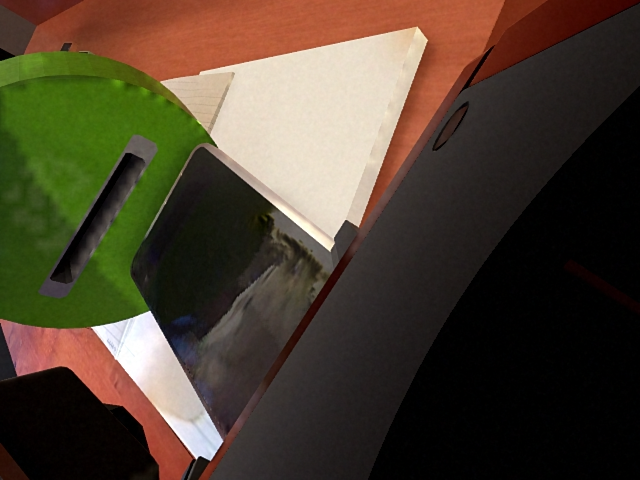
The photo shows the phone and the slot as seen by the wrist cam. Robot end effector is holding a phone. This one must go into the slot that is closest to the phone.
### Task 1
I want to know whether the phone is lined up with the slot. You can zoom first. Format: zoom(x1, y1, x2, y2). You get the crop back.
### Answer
zoom(40, 10, 430, 400)
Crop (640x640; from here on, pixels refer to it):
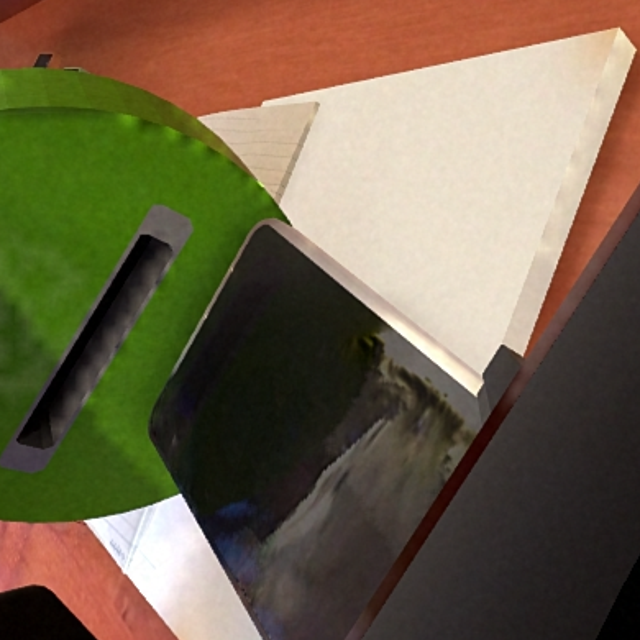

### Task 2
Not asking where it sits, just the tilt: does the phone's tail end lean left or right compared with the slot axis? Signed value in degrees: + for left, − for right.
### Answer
-7

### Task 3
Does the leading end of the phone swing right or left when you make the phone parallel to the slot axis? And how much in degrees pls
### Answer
right, 7°

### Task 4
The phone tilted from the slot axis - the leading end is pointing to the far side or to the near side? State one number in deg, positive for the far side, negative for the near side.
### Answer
1

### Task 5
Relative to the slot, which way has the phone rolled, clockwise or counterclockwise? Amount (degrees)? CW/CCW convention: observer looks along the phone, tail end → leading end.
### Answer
counterclockwise, 1°

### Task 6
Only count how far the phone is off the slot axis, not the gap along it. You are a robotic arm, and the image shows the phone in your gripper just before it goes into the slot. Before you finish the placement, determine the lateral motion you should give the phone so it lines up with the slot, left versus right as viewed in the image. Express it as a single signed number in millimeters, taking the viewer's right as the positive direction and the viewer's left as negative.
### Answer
-33.0 mm

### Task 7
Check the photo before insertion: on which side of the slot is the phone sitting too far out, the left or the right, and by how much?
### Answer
The right, 33.0 mm

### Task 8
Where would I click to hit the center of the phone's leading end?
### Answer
(212, 324)

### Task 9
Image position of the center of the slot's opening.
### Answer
(94, 347)

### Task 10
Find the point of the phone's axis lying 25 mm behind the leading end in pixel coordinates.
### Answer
(244, 363)

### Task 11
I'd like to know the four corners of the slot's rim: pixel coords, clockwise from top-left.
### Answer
(142, 231), (177, 247), (50, 451), (14, 442)

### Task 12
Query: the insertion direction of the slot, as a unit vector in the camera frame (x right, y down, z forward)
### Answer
[-0.48, -0.54, 0.69]

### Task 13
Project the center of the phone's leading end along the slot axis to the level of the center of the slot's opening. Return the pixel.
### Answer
(205, 310)

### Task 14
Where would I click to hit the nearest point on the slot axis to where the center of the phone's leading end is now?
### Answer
(97, 362)
